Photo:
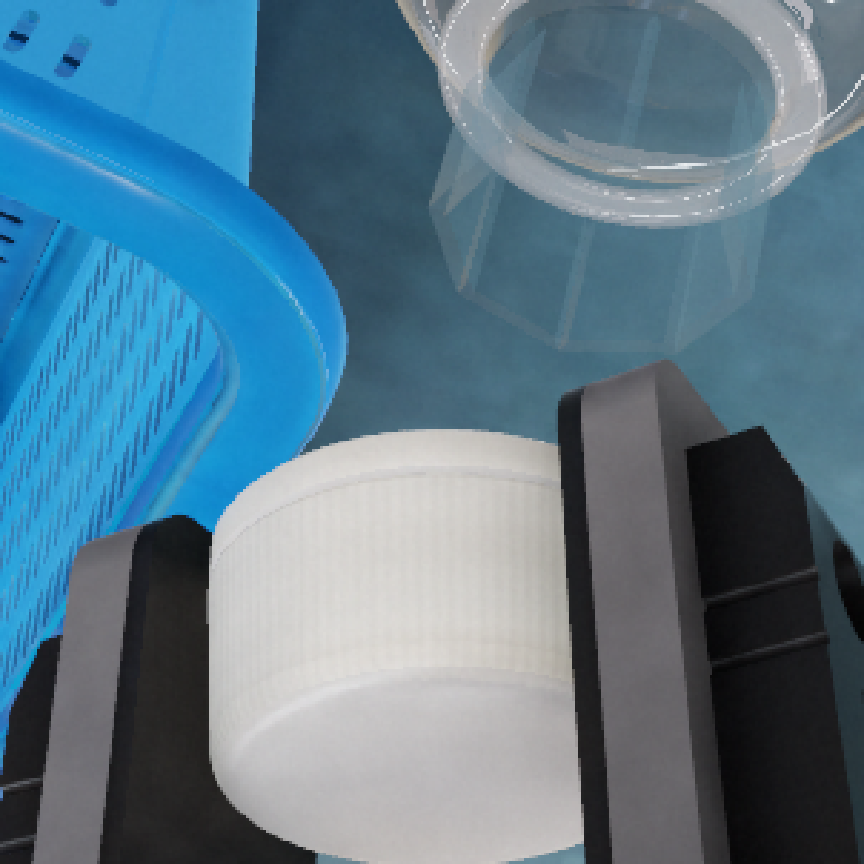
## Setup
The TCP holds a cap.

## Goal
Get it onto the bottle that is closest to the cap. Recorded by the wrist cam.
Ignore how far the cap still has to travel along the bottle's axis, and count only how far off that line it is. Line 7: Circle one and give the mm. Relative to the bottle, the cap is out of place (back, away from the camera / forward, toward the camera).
Back, away from the camera, 0.9 mm
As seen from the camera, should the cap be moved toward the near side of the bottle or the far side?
near
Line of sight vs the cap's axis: 59 degrees
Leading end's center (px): (439, 552)
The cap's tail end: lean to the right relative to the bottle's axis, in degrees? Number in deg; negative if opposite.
+13
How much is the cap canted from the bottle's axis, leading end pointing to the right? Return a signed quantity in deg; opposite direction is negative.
-13
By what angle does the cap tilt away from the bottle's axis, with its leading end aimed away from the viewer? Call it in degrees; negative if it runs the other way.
0
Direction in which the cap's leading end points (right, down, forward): [-0.02, -0.79, 0.62]
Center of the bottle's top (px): (590, 253)
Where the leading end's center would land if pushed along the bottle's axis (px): (521, 243)
